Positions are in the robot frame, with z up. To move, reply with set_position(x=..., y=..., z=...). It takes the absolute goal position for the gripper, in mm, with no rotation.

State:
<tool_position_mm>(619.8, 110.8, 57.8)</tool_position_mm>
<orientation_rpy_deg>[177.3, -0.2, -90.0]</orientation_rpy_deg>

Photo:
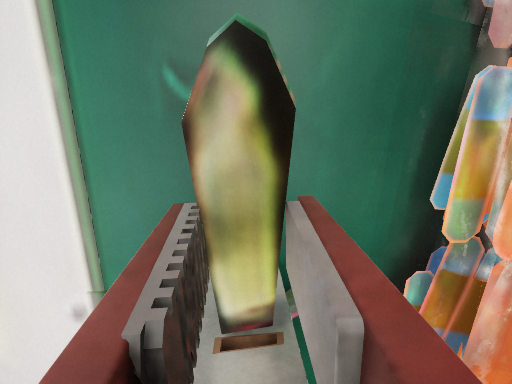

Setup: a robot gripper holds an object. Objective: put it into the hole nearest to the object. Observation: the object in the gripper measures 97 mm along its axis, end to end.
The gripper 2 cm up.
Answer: set_position(x=619.8, y=110.8, z=77.8)
